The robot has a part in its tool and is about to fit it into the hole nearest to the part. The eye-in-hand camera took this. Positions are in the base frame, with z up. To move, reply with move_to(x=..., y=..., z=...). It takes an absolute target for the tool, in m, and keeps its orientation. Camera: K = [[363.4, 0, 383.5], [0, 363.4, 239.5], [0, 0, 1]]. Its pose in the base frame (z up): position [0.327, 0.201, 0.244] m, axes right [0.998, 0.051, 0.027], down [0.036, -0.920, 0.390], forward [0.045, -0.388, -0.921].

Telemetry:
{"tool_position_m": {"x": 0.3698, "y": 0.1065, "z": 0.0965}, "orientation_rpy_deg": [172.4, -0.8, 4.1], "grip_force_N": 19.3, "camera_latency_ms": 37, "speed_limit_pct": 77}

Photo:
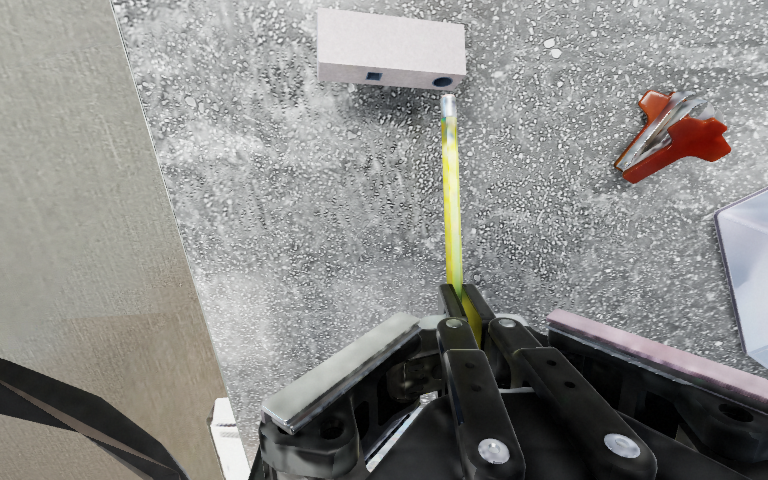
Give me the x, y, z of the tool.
{"x": 0.3698, "y": 0.1065, "z": 0.0965}
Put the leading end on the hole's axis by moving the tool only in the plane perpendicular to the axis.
move_to(x=0.3682, y=0.1053, z=0.0944)
